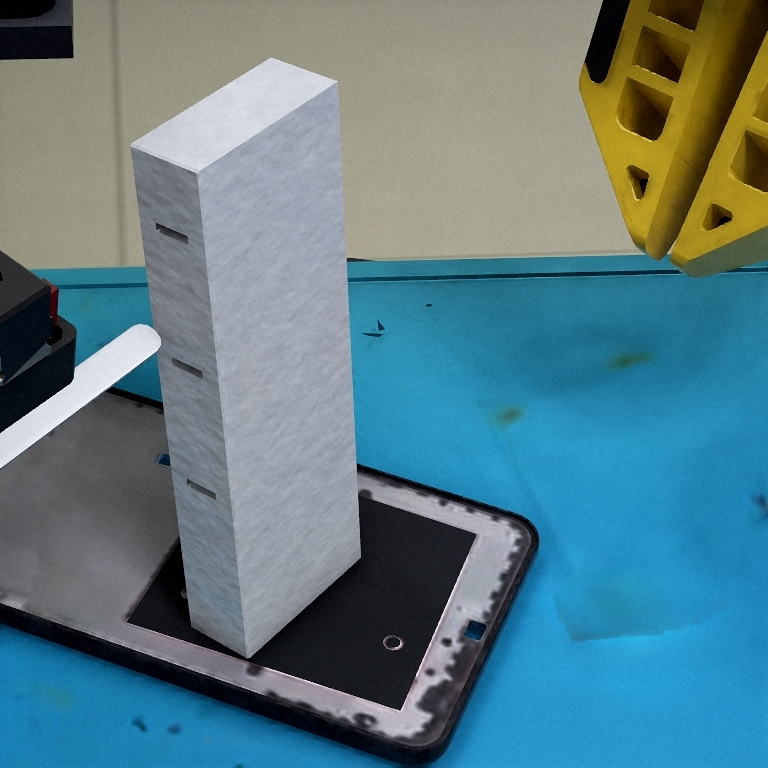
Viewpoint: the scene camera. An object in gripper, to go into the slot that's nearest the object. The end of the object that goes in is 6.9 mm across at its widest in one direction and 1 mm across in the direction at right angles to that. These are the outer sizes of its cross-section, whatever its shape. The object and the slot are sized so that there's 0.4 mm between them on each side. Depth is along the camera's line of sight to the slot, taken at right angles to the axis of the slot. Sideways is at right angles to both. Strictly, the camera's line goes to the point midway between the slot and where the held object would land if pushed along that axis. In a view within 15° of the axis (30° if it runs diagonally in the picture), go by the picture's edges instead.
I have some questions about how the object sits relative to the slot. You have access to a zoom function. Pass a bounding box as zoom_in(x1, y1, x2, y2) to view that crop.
zoom_in(60, 230, 250, 420)
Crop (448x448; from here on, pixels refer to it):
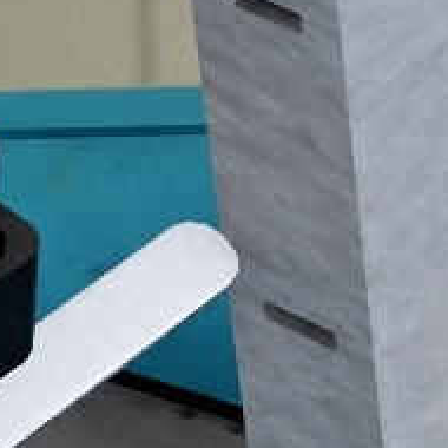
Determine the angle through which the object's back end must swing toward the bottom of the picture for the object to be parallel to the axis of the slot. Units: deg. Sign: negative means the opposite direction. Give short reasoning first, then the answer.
Leading end at [224, 239]
20 mm back along its center line: [50, 368]
If it were straight, that would be at [48, 364]
The difference has a component of 3.8 px toward the bottom of the picture
At about 12.91 px/mm, that's 3.8 / 12.91 = 0.3 mm
Its back end leans asin(0.3 / 20) = 1° that way, so its leading end points toward the top of the picture
Answer: -1
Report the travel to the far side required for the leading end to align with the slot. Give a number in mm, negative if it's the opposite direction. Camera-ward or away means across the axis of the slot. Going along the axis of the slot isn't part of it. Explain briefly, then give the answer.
Leading end at [224, 239], slot at [300, 325]
Gap along the axis ≈ 0.4 mm
Pushed straight in, it lands at [228, 237]
Its miss has a component of 6.1 px to the far side
Scale that way ≈ 6.88 px/mm
Offset = 6.1 / 6.88 = 0.9 mm
Answer: -0.9
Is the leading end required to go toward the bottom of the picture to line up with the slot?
Yes
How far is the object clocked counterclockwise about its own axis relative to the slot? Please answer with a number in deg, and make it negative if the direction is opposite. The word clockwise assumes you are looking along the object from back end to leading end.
-31
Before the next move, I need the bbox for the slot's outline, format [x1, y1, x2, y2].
[263, 299, 337, 352]
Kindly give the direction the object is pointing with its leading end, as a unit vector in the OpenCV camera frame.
[0.61, -0.52, 0.61]
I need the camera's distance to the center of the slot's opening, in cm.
36.6 cm
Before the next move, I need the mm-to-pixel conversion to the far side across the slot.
6.9
